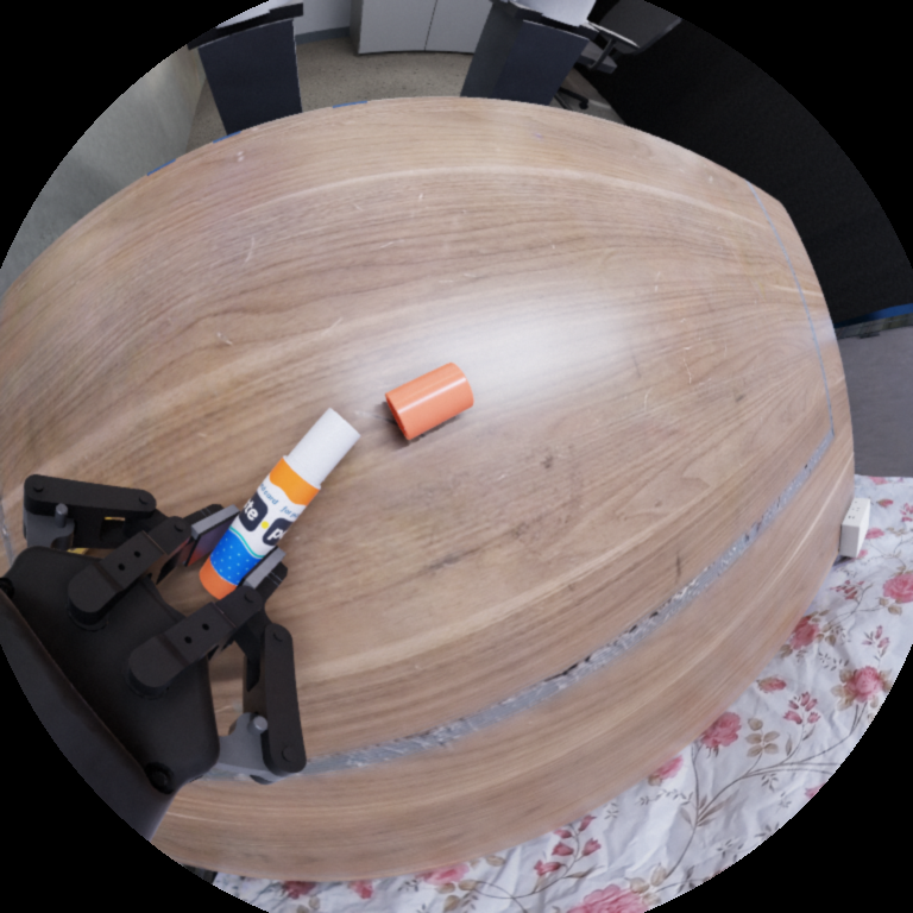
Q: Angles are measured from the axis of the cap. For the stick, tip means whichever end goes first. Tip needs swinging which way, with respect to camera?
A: Toward the camera.
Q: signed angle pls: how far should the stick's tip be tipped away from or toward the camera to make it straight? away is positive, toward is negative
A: -5°
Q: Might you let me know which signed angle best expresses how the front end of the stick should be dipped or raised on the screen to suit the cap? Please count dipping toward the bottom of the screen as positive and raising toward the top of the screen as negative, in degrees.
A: +20°
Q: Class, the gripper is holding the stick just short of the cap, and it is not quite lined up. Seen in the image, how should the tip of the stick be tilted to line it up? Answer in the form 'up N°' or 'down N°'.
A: down 20°
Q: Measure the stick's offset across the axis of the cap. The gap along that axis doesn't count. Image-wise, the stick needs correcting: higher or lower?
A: Lower
